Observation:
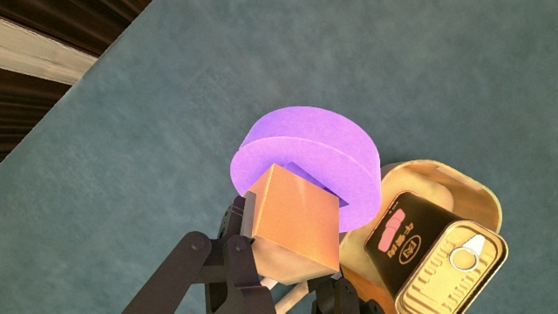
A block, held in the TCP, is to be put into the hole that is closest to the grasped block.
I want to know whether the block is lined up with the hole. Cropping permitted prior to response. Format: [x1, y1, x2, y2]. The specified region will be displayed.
[150, 64, 400, 314]
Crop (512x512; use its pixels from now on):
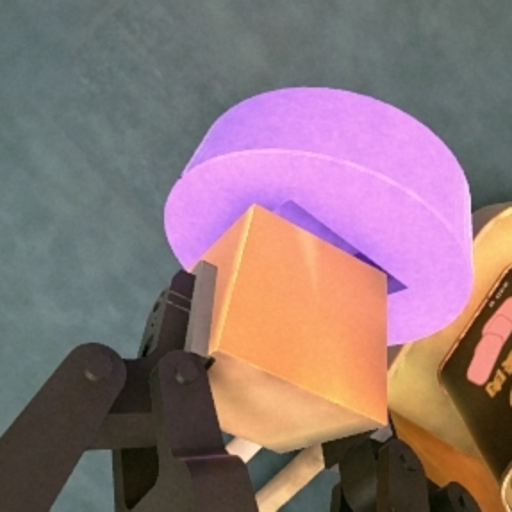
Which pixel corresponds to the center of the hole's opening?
[304, 269]
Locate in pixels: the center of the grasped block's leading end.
[281, 272]
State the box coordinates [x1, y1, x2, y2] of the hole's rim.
[212, 198, 408, 321]
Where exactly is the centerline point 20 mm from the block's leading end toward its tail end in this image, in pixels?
[273, 322]
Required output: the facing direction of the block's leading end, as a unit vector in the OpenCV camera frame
[0.15, -0.70, 0.70]
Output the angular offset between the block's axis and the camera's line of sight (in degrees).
55.9 degrees
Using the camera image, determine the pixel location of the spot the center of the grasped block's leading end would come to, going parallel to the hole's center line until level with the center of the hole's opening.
[289, 247]
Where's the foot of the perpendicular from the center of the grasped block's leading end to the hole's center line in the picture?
[297, 293]
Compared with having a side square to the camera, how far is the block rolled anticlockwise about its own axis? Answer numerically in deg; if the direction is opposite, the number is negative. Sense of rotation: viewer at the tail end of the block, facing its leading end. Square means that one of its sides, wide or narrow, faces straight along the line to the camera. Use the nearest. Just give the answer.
-29.2
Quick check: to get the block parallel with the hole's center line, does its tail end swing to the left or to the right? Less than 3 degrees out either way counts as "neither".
Left
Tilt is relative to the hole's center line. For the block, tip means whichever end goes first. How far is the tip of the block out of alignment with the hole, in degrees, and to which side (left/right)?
8.0 degrees, left
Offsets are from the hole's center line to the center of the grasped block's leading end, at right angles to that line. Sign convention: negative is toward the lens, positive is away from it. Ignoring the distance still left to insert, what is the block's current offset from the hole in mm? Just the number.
-11
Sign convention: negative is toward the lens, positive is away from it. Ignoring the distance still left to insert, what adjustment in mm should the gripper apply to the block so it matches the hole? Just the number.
11
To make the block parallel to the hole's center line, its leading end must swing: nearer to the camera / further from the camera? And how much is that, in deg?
Nearer, 1.9 degrees
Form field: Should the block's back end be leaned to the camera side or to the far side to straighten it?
The back end should be leaned 1.9° to the far side.
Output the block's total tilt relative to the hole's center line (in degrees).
8.2 degrees
